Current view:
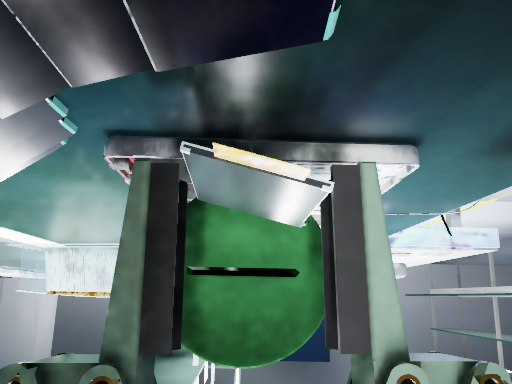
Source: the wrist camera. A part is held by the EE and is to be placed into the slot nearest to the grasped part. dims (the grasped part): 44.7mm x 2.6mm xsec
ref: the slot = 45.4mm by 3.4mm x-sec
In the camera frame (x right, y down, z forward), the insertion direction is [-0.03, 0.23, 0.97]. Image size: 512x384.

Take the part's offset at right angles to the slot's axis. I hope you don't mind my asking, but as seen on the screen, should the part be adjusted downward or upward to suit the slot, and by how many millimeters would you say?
Downward, 23.5 mm
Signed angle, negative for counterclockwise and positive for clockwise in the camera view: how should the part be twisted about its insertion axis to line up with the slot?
-14°
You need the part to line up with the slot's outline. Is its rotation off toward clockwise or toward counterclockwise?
It's off toward clockwise.
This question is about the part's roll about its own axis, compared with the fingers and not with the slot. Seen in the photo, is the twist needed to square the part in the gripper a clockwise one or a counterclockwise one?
It's a counterclockwise twist.
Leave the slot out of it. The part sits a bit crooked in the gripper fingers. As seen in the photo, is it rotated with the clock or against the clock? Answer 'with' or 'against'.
with
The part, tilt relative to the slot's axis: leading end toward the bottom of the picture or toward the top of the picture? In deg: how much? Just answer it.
Down, 1°
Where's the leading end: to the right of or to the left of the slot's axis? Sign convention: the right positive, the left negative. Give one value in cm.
+0.30
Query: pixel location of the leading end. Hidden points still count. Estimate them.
(251, 211)
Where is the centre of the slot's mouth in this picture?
(243, 271)
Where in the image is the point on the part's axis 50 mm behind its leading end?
(256, 177)
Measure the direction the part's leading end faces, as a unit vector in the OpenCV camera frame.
[-0.04, 0.24, 0.97]
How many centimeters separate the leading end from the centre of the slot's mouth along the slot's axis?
Can't tell exactly when looking along the axis: probably 0.00 to 1.10 cm. A look from the side would settle it.
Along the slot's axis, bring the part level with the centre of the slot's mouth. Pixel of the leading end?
(251, 214)
